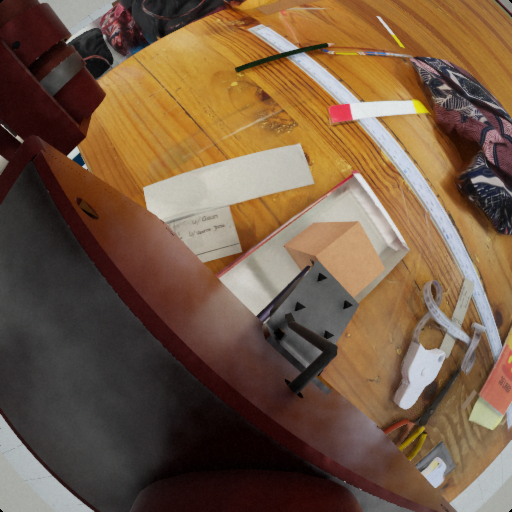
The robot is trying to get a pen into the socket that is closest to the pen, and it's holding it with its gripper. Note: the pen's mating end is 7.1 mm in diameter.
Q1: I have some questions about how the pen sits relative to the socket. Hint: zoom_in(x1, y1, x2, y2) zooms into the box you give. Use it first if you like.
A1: zoom_in(270, 210, 370, 310)
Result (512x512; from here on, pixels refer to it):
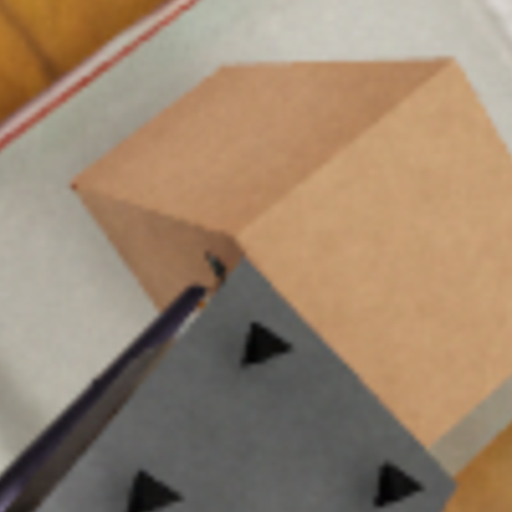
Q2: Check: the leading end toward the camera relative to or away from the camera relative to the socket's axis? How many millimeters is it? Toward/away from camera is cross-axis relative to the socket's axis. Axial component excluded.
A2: Hard to tell from this view: somewhere between 6.0 mm toward and 9.0 mm away. A closer look or another angle would help.
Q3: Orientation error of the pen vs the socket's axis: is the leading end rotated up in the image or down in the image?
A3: up
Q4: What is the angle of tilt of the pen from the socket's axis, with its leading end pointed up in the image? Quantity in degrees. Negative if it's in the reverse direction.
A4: 8
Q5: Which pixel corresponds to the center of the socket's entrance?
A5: (229,282)
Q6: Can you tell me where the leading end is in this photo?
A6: (210,295)
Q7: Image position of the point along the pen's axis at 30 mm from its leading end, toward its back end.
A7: (61,448)
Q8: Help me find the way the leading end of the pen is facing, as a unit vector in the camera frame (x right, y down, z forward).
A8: [0.71, -0.70, 0.05]
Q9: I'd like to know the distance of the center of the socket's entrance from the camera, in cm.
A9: 17.9 cm
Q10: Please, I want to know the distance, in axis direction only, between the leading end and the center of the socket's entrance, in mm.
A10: 3.0 mm
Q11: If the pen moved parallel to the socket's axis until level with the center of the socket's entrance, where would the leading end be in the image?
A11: (226,283)
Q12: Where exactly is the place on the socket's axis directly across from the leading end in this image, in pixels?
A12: (213,295)
